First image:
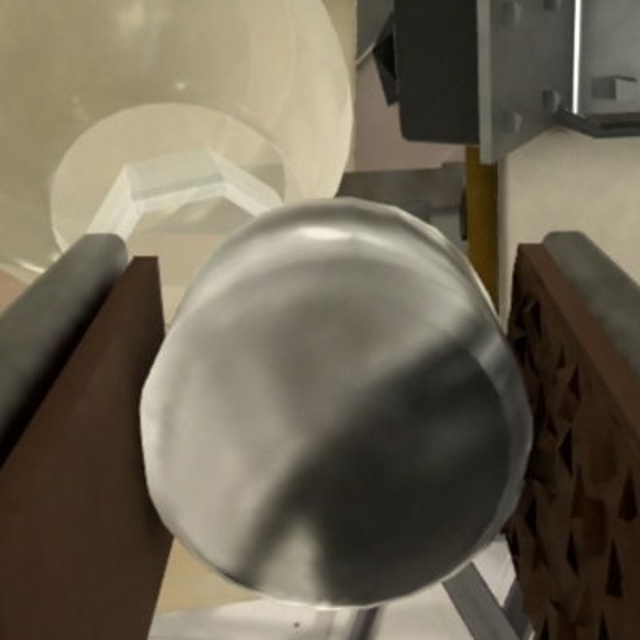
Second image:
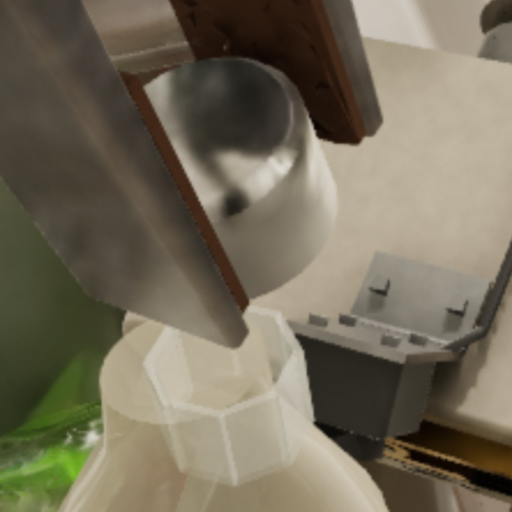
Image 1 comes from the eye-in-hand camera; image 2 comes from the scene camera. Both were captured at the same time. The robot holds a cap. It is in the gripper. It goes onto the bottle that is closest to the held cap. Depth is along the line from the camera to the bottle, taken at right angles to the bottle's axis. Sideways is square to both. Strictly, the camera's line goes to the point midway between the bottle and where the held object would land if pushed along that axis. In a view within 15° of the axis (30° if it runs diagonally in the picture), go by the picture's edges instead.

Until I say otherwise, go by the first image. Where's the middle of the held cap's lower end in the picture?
[336, 360]

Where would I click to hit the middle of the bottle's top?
[206, 296]

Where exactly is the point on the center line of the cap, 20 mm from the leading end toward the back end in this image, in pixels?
[335, 463]

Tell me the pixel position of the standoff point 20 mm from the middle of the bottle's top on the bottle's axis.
[234, 371]

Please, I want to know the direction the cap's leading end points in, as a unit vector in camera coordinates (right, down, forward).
[-0.02, -0.47, 0.88]

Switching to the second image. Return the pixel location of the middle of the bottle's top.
[222, 355]

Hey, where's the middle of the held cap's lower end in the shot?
[238, 219]

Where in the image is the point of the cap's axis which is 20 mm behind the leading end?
[196, 131]

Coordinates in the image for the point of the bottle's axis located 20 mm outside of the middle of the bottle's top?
[202, 259]

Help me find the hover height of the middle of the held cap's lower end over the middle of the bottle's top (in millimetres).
20.0 mm

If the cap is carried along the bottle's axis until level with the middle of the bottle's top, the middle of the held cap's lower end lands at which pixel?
[256, 316]

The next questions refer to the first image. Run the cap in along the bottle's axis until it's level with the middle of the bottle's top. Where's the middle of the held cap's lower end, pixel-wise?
[293, 288]

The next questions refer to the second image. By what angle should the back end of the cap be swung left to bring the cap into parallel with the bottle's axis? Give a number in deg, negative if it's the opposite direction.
-10.1

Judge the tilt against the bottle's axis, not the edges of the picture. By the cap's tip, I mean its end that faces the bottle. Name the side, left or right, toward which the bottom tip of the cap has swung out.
right

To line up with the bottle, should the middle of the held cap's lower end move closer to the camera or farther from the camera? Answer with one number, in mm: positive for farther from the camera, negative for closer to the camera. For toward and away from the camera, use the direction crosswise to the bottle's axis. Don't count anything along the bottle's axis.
-7.1

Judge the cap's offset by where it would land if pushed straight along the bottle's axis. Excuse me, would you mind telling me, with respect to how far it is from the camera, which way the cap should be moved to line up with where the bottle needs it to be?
Nearer the camera

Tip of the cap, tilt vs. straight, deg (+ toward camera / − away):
-9.3°

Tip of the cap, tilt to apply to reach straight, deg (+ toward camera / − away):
9.3°

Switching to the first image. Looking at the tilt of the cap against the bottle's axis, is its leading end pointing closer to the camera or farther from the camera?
farther

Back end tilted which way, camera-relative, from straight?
Toward the camera.
